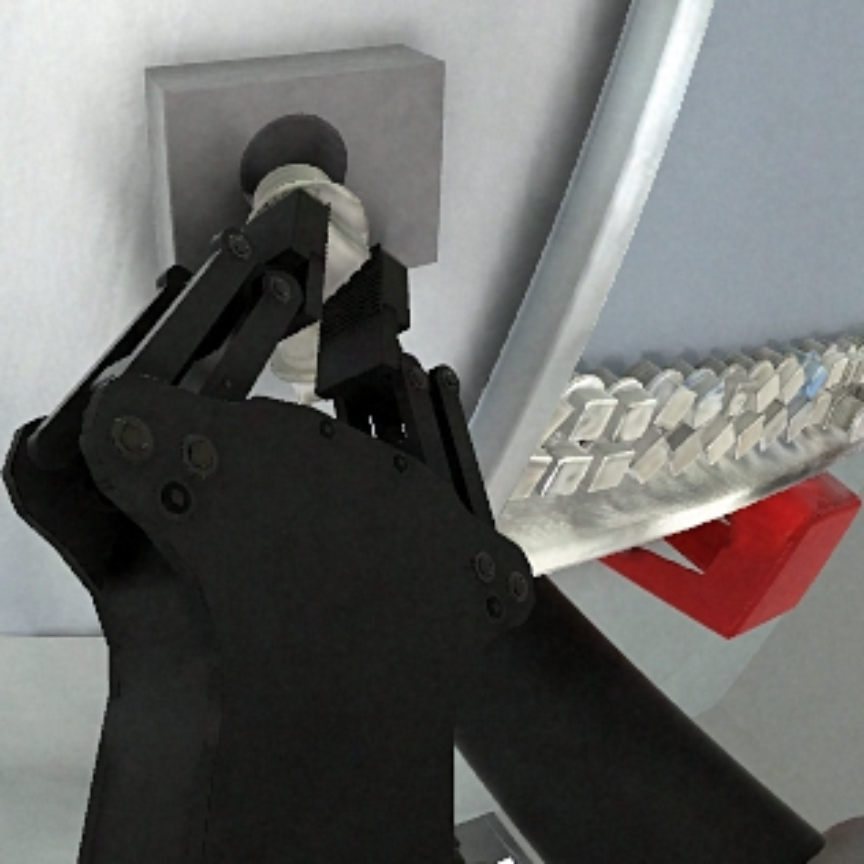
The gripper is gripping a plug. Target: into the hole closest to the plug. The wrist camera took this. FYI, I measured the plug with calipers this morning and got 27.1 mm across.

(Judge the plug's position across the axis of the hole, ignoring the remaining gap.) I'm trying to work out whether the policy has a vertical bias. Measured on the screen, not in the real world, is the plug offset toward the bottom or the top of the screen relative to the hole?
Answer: Bottom

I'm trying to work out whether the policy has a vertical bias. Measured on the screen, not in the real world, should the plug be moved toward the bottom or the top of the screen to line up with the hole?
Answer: Top

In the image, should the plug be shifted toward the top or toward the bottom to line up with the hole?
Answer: Toward the top

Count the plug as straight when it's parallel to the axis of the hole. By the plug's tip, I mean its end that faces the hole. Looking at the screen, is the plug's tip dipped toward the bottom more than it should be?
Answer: No

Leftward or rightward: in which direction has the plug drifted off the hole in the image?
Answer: Leftward

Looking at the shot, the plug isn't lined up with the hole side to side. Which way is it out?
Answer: Left

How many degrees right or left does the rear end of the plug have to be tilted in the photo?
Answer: 11° right.

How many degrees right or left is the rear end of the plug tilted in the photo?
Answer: 11° left.

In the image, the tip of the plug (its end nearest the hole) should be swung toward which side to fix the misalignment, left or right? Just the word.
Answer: left
